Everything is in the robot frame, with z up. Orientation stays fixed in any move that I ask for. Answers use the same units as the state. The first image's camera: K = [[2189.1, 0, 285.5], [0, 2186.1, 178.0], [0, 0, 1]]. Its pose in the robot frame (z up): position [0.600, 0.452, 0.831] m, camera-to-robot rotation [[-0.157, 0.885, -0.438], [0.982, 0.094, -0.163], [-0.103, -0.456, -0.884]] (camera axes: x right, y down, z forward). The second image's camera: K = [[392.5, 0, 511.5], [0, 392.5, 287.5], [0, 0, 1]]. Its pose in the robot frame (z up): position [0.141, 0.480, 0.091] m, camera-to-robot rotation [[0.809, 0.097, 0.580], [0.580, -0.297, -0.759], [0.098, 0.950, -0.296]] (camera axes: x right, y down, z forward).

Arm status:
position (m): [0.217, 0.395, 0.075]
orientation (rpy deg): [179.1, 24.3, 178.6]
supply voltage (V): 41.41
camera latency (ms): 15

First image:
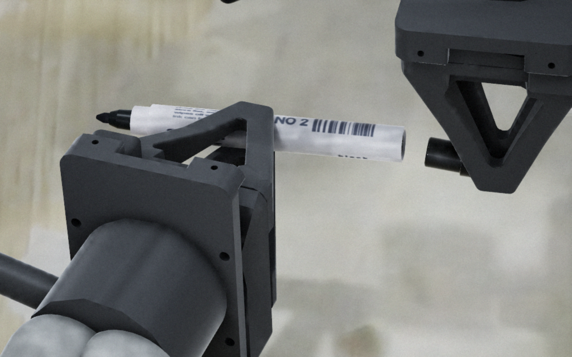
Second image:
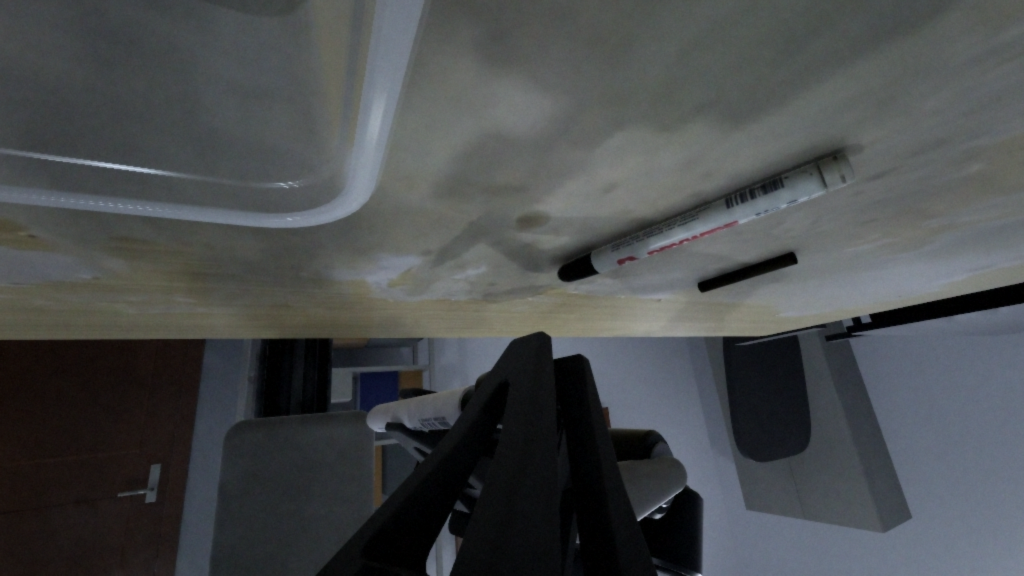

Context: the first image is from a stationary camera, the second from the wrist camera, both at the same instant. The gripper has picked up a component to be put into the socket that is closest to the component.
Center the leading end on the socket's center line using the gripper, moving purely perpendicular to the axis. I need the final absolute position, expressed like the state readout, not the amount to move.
[0.217, 0.395, 0.079]
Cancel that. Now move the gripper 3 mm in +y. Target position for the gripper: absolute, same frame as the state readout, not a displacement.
[0.217, 0.398, 0.075]
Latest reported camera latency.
15 ms
